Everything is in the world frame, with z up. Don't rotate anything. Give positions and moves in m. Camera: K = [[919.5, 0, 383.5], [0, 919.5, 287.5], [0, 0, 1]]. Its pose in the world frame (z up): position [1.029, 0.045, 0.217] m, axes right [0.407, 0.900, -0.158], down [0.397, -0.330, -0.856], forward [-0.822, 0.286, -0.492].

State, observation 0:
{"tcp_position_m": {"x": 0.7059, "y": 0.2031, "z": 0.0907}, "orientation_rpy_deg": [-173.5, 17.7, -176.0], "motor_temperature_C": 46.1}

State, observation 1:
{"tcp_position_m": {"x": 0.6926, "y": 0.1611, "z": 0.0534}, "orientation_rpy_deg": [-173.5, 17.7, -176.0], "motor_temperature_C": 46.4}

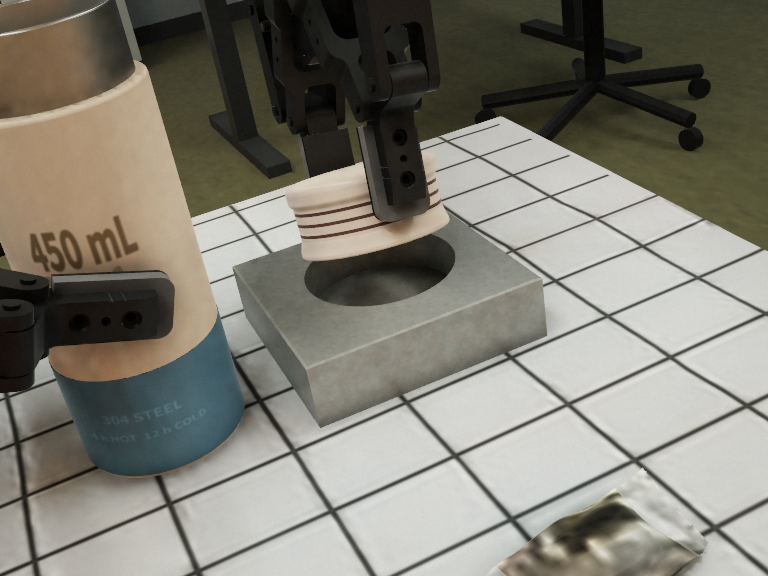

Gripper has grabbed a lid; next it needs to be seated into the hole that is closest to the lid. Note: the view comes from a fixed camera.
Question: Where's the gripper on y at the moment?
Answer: 0.1611
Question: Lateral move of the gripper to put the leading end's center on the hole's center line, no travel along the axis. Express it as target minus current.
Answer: {"x": 0.0000, "y": -0.0007, "z": 0.0000}
